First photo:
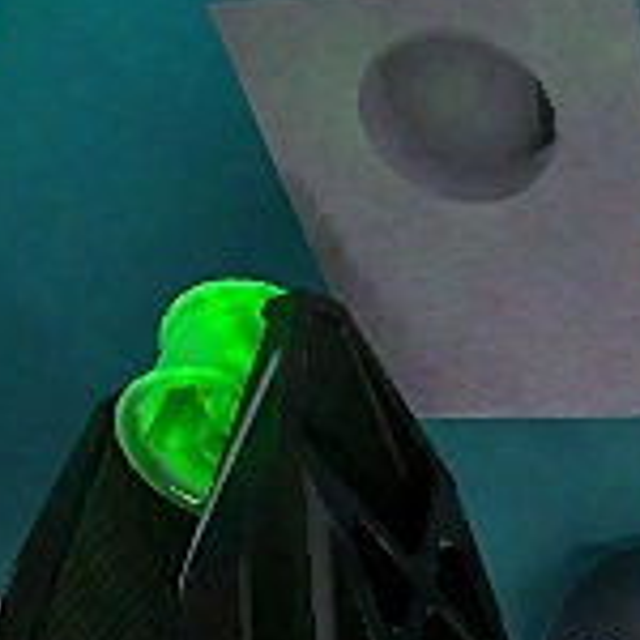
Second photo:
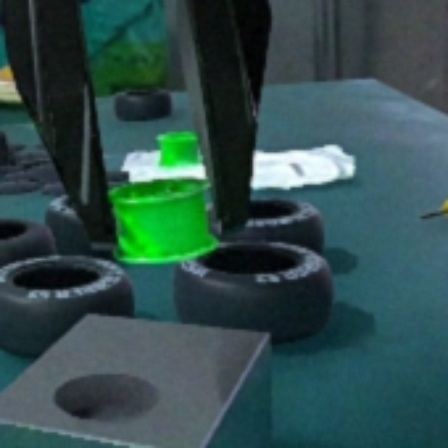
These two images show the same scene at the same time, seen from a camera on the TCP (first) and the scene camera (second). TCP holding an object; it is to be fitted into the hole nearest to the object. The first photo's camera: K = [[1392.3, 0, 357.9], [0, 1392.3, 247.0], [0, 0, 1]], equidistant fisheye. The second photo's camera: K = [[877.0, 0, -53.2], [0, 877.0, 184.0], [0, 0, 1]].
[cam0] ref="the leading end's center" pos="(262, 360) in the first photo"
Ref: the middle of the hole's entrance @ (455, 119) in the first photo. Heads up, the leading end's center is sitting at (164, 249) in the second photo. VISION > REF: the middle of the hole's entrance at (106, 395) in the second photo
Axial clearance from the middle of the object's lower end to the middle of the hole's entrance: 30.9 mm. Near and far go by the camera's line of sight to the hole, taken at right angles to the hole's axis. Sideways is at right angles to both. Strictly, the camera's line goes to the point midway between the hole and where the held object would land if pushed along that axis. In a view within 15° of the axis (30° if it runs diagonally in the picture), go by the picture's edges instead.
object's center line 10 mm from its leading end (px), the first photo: (229, 435)
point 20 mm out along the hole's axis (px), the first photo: (396, 237)
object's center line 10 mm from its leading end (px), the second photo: (158, 200)
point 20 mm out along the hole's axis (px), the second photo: (100, 304)
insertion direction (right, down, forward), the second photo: [0.10, 0.97, 0.20]
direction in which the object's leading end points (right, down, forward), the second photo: [0.17, 0.97, 0.15]
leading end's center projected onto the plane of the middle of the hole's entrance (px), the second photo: (172, 393)
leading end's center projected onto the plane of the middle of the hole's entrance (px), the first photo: (368, 171)
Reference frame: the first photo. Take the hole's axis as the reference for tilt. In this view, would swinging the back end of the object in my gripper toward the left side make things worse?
No
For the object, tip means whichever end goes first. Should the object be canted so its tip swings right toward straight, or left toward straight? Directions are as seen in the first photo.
Right
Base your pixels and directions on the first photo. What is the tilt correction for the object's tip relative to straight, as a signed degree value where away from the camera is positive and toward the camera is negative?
-2.8°
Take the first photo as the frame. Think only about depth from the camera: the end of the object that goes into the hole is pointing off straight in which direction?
Away from the camera
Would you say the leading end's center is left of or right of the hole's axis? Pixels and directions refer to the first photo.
left
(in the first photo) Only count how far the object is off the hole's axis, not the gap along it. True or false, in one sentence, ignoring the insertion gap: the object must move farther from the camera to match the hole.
False, it must not move farther from the camera.
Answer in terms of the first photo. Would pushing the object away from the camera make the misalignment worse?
Yes
